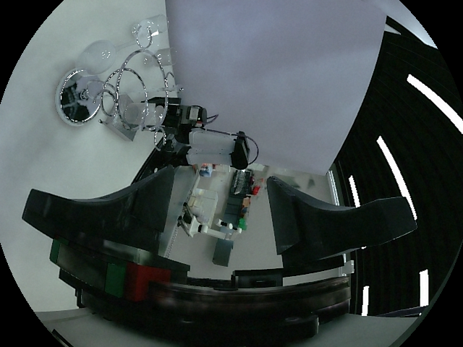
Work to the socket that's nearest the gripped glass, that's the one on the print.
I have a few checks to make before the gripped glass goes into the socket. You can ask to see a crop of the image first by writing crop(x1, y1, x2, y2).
crop(100, 70, 200, 170)
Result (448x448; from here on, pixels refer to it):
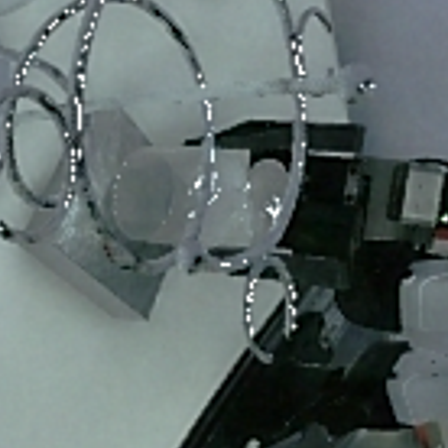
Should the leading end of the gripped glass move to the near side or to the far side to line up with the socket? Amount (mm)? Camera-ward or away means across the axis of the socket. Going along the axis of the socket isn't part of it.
Unclear from this view: somewhere between 21 mm to the near side and 5 mm to the near side. A closer look or another angle would help.
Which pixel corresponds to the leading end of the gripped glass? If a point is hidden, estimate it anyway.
(145,193)
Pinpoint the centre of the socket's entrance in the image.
(133,218)
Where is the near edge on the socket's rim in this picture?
(98,220)
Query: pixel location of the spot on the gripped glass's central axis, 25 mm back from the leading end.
(169,195)
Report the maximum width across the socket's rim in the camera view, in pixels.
101
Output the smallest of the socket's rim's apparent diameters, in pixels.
66
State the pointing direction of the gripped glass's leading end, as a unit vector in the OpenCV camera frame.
[-0.97, -0.22, 0.12]
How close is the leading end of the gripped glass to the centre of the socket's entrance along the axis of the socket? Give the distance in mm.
Unclear from this far: roughly 0 to 15 mm. A closer look would help.
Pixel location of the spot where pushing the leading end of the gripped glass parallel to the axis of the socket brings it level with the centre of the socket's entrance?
(141,194)
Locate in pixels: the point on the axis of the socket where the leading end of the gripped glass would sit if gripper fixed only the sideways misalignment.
(137,218)
